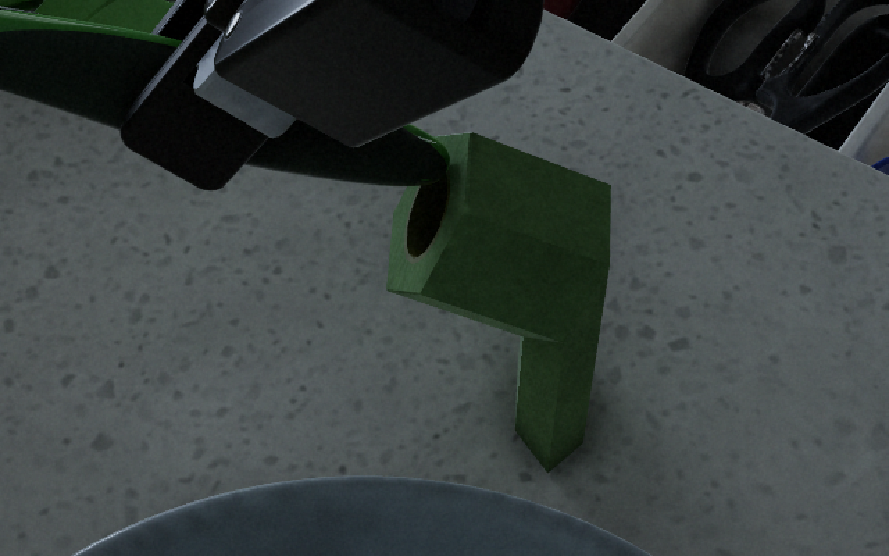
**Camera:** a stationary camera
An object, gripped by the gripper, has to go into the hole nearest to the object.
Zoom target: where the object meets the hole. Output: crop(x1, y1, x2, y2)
crop(270, 90, 540, 360)
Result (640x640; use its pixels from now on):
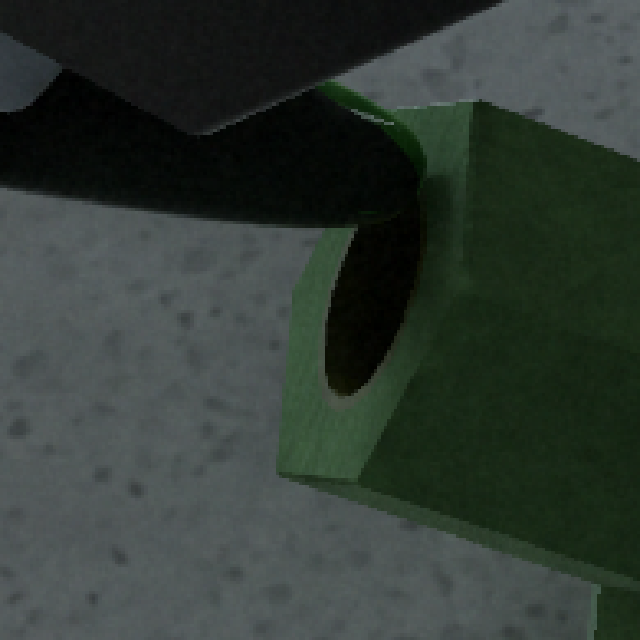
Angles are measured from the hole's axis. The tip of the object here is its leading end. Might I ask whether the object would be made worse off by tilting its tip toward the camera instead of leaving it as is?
Yes
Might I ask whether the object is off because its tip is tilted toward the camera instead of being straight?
Yes
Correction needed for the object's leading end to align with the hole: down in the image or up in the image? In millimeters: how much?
10.1 mm down
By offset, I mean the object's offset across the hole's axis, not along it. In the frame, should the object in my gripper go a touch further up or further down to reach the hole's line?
down
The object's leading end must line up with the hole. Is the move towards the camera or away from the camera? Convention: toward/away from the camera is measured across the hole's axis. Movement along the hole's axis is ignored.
Away
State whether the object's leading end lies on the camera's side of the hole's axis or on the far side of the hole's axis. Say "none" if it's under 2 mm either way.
Camera's side
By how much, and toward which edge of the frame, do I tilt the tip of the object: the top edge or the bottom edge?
5° toward the bottom edge
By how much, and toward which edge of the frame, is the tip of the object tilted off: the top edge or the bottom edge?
5° toward the top edge
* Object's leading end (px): [423, 180]
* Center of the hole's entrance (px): [371, 290]
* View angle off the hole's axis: 69 degrees
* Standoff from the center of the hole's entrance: 0.5 mm
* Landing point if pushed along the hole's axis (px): [429, 182]
